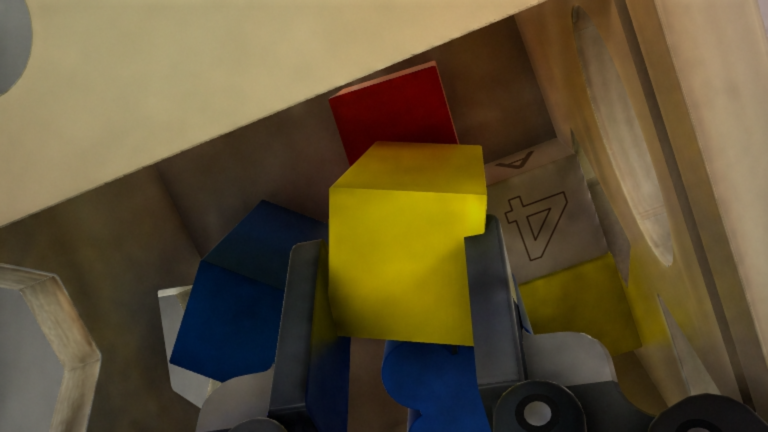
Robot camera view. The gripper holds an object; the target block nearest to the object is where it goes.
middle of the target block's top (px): (413, 187)
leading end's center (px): (425, 199)
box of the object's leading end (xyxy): [373, 140, 481, 256]
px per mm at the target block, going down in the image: 3.7
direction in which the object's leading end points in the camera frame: [0.13, -0.26, 0.96]
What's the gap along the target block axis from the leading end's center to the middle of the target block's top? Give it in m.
Unclear from nearly end-on: about 0.0000 to 0.0120 m. A side view would help.
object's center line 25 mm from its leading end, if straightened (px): (424, 224)
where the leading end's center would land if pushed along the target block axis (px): (425, 198)
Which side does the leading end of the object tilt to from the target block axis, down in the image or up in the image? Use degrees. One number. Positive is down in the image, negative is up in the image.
+0.1
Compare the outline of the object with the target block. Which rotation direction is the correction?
Counterclockwise
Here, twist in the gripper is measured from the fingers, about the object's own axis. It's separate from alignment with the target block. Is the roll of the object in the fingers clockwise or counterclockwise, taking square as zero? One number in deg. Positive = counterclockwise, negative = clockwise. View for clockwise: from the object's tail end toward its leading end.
-13.5
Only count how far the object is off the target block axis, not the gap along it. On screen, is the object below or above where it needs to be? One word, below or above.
below
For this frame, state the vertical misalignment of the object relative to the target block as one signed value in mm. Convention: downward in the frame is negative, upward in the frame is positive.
-2.8 mm
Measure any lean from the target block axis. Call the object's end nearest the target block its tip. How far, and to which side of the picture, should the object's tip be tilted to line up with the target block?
3.0° to the left
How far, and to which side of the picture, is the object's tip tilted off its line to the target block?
3.0° to the right
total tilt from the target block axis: 3.0 degrees
